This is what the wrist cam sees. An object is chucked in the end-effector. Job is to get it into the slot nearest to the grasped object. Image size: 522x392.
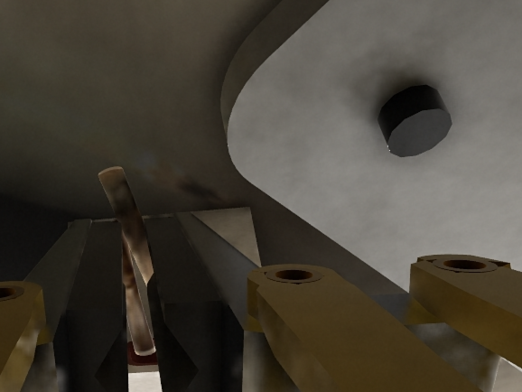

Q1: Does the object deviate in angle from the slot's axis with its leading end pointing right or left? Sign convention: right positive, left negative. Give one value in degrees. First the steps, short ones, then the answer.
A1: Leading end at (166, 349)
50 mm back along its center line: (135, 265)
If it were straight, that would be at (162, 264)
The difference has a component of 26.7 px left
At about 3.62 px/mm, that's 26.7 / 3.62 = 7.4 mm
Its rear end leans asin(7.4 / 50) = 9° that way, so its leading end points right
Final answer: 9
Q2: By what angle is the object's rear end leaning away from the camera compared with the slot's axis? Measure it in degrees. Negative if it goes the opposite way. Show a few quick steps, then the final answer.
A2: Leading end at (166, 349)
50 mm back along its center line: (135, 265)
If it were straight, that would be at (162, 264)
The difference has a component of 1.7 px away from the camera
At about 2.9 px/mm, that's 1.7 / 2.9 = 0.6 mm
Its rear end leans asin(0.6 / 50) = 1° that way, so its leading end points toward the camera
Final answer: 1
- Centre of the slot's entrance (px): (166, 349)
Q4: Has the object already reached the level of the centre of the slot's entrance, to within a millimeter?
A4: Yes
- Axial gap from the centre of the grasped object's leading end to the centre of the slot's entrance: 0.6 mm
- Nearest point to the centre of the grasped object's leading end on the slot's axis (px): (166, 349)
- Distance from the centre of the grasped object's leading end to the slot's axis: 0.3 mm
